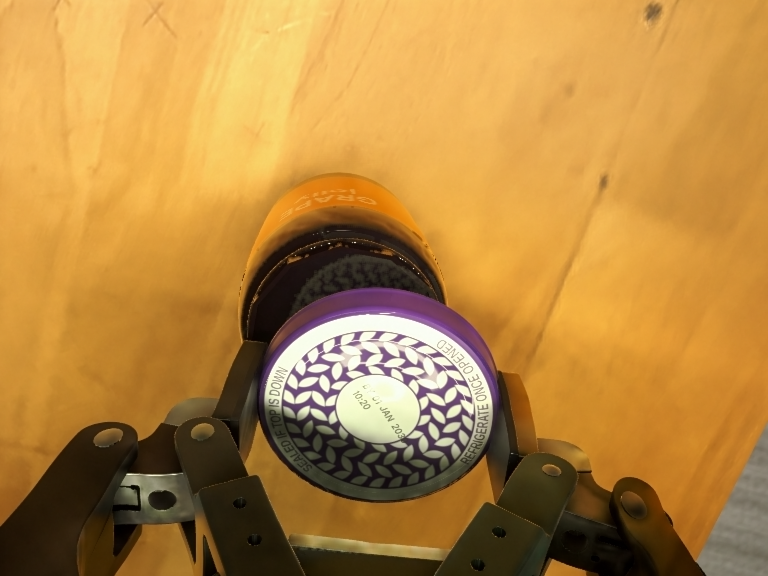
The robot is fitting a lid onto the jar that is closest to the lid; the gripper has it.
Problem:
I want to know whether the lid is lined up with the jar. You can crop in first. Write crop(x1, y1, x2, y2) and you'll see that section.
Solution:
crop(120, 156, 540, 576)
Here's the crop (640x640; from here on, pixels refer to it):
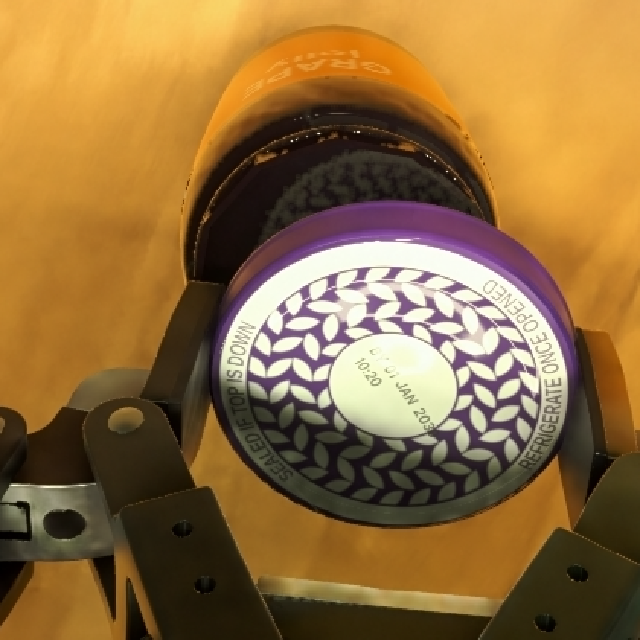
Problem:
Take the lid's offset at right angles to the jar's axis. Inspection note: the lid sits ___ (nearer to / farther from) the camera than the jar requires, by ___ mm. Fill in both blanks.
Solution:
Farther from, 9.3 mm
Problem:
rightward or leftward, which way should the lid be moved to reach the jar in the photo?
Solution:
leftward
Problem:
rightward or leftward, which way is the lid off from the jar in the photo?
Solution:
rightward
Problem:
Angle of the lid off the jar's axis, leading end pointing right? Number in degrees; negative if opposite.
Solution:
8
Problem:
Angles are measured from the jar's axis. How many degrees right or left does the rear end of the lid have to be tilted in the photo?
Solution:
8° right.
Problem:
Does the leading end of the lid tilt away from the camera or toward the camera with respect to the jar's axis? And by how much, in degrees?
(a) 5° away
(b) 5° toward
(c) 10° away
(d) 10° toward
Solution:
d
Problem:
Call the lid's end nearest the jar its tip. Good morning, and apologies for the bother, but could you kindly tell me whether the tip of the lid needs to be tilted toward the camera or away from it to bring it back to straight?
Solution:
Away
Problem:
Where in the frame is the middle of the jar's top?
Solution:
(345, 287)
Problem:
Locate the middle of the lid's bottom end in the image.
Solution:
(394, 359)
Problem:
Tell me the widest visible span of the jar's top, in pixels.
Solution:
305 px
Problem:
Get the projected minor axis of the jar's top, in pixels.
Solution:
281 px
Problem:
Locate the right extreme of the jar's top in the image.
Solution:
(496, 265)
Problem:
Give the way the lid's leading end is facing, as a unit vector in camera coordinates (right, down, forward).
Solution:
[0.04, -0.46, 0.89]
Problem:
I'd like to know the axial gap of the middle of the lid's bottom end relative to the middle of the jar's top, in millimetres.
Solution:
15.9 mm
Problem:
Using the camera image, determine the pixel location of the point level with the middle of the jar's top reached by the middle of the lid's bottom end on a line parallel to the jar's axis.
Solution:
(388, 324)
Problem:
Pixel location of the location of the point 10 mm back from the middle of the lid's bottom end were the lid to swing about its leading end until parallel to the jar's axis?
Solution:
(399, 383)
